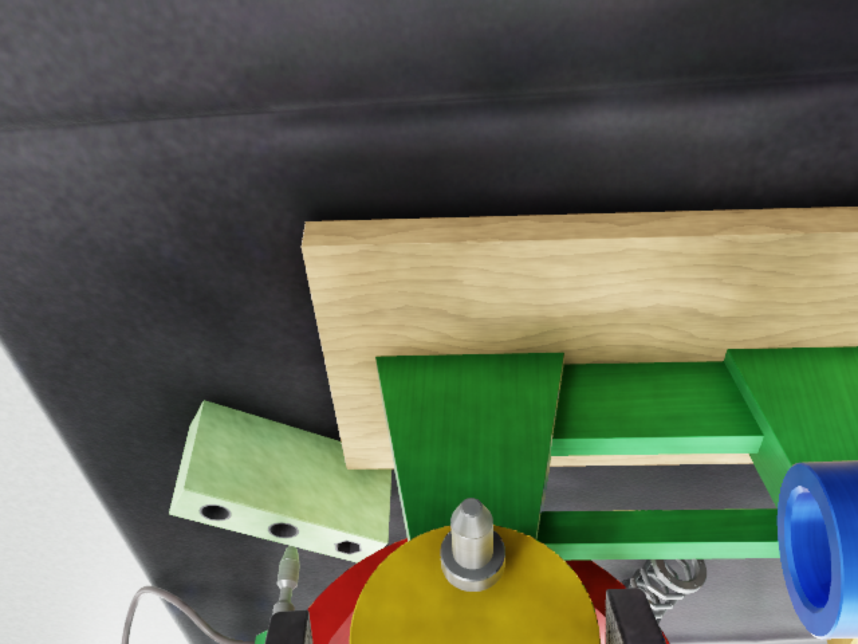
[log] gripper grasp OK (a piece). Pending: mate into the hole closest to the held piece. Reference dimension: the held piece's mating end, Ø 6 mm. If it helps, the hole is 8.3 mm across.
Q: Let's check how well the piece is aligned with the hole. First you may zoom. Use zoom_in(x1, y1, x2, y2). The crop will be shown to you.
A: zoom_in(210, 494, 360, 644)
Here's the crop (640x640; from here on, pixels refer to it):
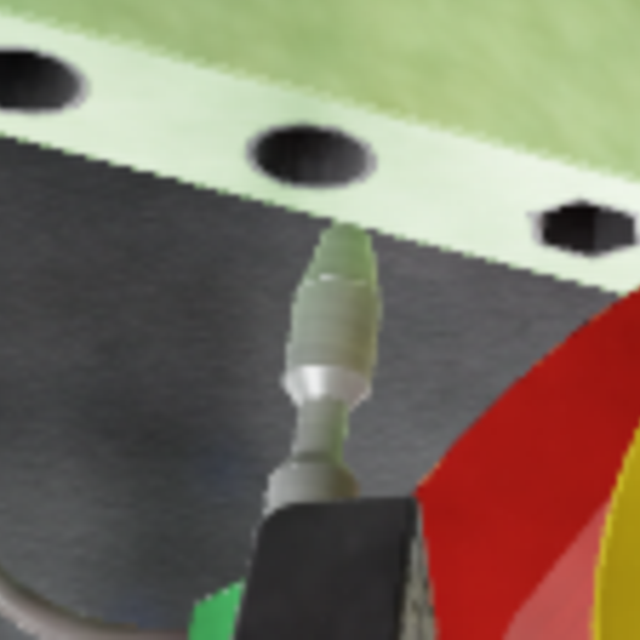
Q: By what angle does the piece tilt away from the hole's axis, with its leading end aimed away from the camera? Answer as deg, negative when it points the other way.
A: 0
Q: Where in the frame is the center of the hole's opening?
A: [310, 157]
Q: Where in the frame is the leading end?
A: [347, 232]
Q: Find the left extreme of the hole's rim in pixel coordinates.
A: [252, 150]
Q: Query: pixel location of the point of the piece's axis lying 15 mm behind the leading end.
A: [321, 430]
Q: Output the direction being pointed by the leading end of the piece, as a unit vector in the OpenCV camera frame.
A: [0.02, -0.74, 0.67]
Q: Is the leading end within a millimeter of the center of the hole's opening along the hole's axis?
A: No
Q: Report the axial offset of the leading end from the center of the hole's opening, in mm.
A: 6.0 mm
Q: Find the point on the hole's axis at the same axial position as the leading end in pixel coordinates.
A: [300, 232]
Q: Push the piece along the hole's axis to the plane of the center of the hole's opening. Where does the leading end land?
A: [357, 156]
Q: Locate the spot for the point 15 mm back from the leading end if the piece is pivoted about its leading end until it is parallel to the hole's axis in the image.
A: [321, 429]
